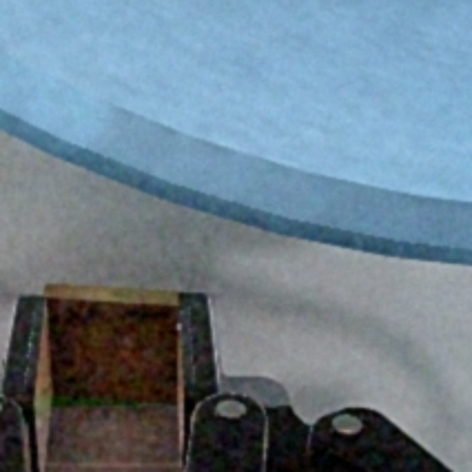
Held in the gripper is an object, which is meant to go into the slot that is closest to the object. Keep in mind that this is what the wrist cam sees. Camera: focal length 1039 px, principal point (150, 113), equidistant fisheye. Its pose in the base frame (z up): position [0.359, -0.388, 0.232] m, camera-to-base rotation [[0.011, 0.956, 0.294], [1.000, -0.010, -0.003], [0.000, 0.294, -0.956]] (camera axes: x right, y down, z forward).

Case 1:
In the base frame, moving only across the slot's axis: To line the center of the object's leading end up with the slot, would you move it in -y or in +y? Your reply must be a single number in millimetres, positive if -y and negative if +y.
-0.4

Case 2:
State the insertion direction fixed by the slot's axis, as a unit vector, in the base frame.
[1.00, 0.00, 0.00]

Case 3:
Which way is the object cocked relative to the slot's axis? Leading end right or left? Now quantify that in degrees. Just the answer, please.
left, 1°

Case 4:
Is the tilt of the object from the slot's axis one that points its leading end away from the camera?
yes

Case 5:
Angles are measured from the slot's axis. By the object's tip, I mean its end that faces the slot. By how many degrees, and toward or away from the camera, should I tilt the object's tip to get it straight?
4 degrees, toward the camera.

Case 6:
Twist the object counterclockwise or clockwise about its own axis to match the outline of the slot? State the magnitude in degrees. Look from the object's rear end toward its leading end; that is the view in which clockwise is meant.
counterclockwise, 6°

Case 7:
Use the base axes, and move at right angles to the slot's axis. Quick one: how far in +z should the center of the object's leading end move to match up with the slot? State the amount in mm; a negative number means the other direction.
0.0

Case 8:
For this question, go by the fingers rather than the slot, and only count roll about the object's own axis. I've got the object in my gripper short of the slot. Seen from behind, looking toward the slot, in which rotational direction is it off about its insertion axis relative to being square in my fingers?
Clockwise

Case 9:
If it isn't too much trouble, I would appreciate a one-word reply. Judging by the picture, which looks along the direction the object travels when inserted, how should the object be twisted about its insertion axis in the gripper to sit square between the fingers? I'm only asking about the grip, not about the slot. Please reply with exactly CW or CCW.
CCW

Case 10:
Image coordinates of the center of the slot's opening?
(117, 397)

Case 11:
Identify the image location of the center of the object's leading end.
(115, 393)

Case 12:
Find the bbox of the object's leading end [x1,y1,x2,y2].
[46, 380, 184, 405]

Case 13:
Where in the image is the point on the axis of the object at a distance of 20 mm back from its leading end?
(114, 311)

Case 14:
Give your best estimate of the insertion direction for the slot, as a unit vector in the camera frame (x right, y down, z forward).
[0.01, 0.96, 0.29]

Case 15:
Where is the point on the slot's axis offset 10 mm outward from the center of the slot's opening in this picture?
(116, 356)

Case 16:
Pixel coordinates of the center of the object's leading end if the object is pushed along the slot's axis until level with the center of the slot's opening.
(116, 397)

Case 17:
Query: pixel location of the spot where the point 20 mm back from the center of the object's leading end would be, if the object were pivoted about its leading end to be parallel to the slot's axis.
(113, 308)

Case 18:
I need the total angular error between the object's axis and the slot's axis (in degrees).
4°
